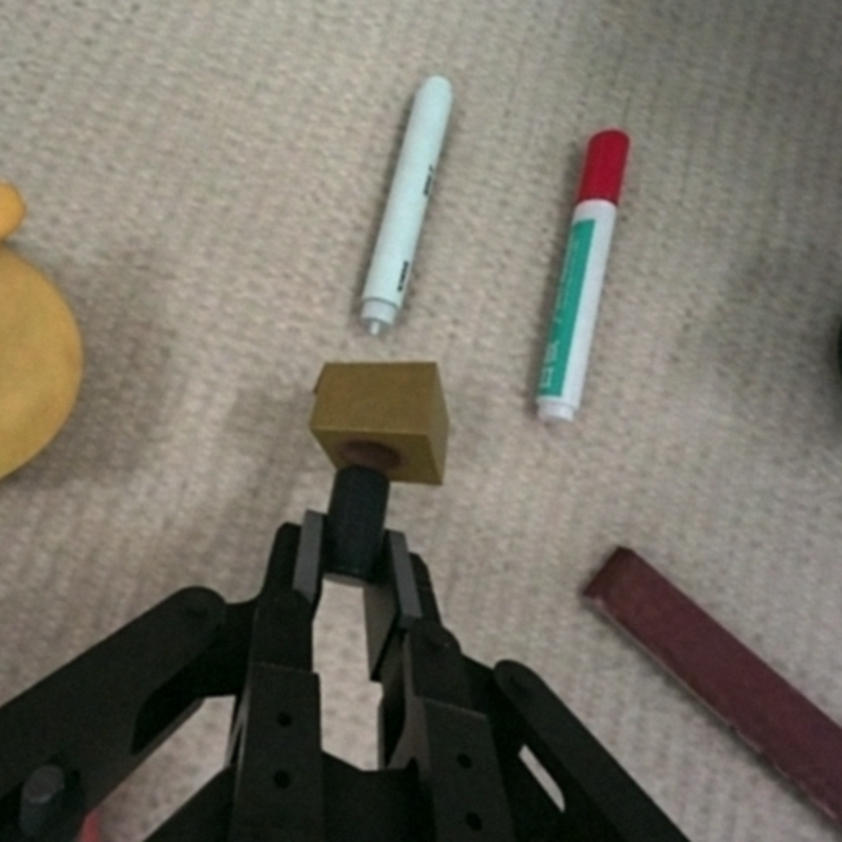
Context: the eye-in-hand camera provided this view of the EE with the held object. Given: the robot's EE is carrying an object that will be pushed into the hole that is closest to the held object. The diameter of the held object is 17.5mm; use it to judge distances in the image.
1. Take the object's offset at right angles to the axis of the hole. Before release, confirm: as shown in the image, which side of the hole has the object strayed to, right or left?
Left

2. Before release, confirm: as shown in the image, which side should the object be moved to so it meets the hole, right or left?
Right

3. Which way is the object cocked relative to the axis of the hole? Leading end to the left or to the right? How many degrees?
0.7 degrees left

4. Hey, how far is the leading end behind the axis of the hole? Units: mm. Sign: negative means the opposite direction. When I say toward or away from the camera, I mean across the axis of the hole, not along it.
9

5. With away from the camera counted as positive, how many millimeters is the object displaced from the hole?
9 mm

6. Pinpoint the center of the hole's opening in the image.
x=370, y=455

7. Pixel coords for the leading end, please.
x=362, y=475

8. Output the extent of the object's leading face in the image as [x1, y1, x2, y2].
[335, 464, 391, 487]

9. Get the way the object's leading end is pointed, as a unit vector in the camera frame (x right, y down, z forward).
[0.20, -0.85, 0.50]

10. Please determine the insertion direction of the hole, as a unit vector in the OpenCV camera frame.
[0.21, -0.84, 0.50]

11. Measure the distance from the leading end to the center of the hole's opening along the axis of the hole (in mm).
3

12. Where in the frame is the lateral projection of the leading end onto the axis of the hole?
x=368, y=465

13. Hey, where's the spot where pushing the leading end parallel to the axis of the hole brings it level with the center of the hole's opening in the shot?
x=364, y=466

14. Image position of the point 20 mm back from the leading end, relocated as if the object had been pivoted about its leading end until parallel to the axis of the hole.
x=351, y=539
